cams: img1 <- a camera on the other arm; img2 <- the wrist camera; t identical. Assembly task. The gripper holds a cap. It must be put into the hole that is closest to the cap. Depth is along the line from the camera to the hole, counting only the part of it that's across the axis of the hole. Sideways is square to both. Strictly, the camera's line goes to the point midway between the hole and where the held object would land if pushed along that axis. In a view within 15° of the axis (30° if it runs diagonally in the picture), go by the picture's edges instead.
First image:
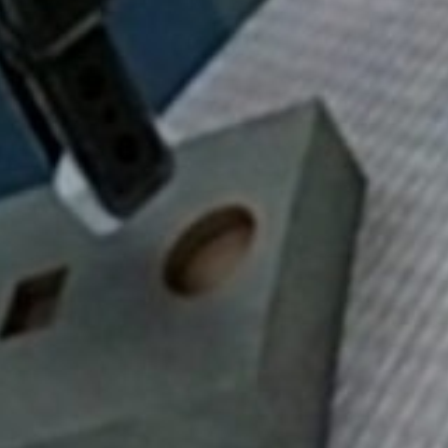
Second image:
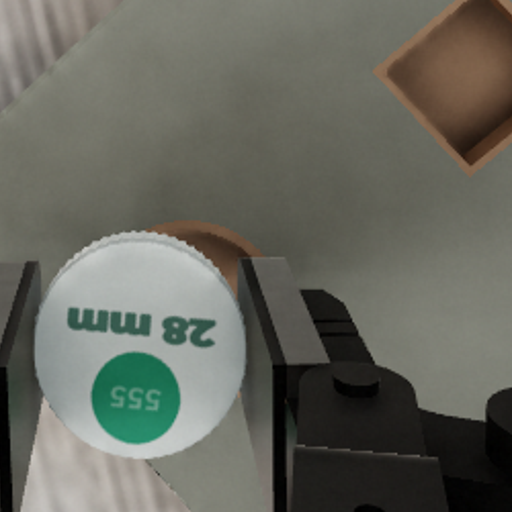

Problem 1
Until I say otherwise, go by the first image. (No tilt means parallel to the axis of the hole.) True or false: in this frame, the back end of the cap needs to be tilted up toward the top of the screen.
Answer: True
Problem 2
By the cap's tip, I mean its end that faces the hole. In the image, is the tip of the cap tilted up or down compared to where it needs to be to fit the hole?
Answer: up
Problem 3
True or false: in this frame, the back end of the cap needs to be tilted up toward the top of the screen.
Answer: True
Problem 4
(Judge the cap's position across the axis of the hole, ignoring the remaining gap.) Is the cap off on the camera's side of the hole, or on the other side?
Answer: the camera's side
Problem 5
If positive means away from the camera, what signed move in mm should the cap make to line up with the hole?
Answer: +7.4 mm
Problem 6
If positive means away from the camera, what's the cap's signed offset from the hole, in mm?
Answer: -7.4 mm
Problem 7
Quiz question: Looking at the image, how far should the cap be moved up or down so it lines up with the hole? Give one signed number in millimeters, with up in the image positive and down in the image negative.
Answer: +7.6 mm
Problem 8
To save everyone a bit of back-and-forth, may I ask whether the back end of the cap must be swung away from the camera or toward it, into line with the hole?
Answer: Toward
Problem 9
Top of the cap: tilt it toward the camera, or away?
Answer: Toward
